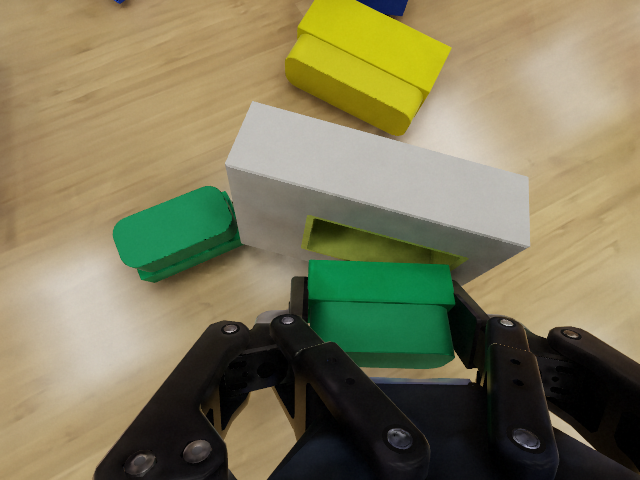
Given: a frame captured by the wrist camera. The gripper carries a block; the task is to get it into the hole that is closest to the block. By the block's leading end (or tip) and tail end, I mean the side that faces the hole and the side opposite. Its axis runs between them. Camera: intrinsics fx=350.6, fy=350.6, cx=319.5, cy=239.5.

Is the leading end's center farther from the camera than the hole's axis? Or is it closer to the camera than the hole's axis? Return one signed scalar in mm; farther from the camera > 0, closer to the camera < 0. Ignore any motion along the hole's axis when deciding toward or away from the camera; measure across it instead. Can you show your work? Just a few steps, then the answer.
Leading end at (373, 276), hole at (376, 252)
Gap along the axis ≈ 11.1 mm
Pushed straight in, it lands at (377, 256)
Its miss has a component of 3.3 px farther from the camera
Scale that way ≈ 0.85 px/mm
Offset = 3.3 / 0.85 = 3.9 mm
Final answer: +3.9

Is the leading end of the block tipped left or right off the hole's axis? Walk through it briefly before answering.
Leading end at (373, 276)
30 mm back along its center line: (377, 339)
If it were straight, that would be at (362, 339)
The difference has a component of 15.0 px right
At about 2.31 px/mm, that's 15.0 / 2.31 = 6.5 mm
Its tail end leans asin(6.5 / 30) = 13° that way, so its leading end points left
Final answer: left

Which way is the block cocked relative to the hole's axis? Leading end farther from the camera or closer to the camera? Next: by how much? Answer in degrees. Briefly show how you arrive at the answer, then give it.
If it were straight, the block would be seen about 69° from end-on
It's seen about 65° from end-on
Its tail end leans 69 - 65 = 4° closer to the camera, so its leading end points farther from the camera
Final answer: farther, 4°

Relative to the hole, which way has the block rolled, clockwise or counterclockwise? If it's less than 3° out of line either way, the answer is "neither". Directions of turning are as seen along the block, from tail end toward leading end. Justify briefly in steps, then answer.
Across its leading end, its midline runs from (308, 274) to (438, 279)
Matched to the hole, that would run from (308, 271) to (435, 281)
So it's rolled about 6° counterclockwise
Final answer: counterclockwise

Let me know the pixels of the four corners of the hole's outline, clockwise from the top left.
(313, 217), (461, 257), (428, 281), (306, 248)

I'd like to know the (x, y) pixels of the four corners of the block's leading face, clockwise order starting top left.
(308, 259), (449, 264), (428, 291), (307, 287)

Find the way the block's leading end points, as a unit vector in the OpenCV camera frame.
[0.02, -0.85, 0.52]
